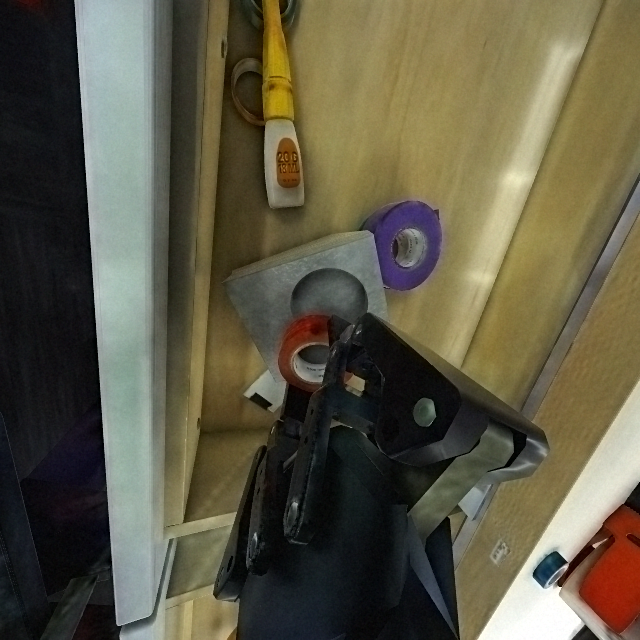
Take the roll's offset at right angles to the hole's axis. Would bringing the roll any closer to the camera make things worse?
No

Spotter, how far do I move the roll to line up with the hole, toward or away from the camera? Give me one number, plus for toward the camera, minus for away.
+29.0 mm

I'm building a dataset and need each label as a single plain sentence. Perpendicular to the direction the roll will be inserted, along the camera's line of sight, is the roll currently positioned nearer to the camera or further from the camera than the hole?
It is positioned further from the camera.

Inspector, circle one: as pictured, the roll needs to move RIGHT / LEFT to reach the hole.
Right

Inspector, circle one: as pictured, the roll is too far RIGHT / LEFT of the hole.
Left
